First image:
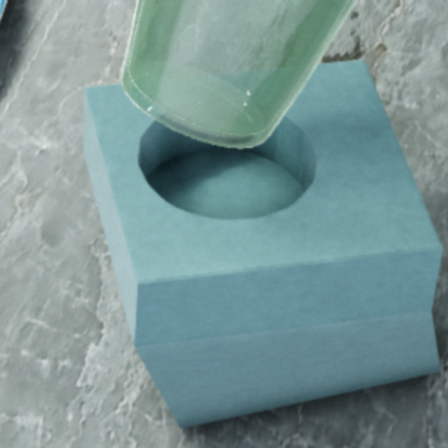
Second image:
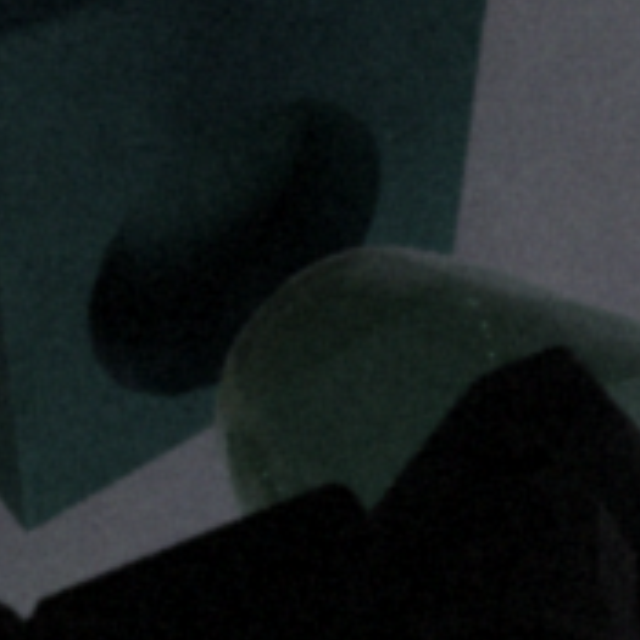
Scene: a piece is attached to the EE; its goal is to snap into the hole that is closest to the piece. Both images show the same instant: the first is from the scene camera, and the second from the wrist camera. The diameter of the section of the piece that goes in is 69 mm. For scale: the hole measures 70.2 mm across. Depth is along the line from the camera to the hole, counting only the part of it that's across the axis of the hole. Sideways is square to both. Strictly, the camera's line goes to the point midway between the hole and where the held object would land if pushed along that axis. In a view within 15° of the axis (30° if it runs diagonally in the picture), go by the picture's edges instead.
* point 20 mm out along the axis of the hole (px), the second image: [307, 307]

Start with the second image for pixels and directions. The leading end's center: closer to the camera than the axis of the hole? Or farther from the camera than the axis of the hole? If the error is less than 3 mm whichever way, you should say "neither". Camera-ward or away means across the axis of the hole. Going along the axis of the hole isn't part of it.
farther

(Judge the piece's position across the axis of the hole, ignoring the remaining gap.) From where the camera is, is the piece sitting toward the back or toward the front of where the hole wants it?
back

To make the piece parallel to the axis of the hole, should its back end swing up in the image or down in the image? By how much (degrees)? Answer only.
down, 1°

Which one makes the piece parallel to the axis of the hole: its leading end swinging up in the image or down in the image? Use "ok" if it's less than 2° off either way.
ok
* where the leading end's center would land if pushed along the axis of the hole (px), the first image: [189, 170]
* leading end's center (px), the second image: [358, 387]

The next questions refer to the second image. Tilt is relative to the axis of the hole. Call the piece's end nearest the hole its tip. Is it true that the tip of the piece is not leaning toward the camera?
Yes

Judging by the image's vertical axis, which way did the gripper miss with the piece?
Down

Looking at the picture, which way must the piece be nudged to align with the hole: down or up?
Up
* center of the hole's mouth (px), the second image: [246, 251]
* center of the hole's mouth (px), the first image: [227, 157]
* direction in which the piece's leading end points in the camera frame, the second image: [-0.53, -0.19, 0.83]
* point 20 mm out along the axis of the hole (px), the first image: [230, 119]
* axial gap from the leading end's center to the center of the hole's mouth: 31.2 mm
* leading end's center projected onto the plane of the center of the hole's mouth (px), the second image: [263, 298]
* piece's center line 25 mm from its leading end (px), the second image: [415, 439]
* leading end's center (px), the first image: [193, 109]
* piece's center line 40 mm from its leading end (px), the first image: [232, 16]

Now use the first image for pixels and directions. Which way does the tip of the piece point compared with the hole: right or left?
Left

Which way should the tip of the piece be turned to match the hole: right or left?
Right
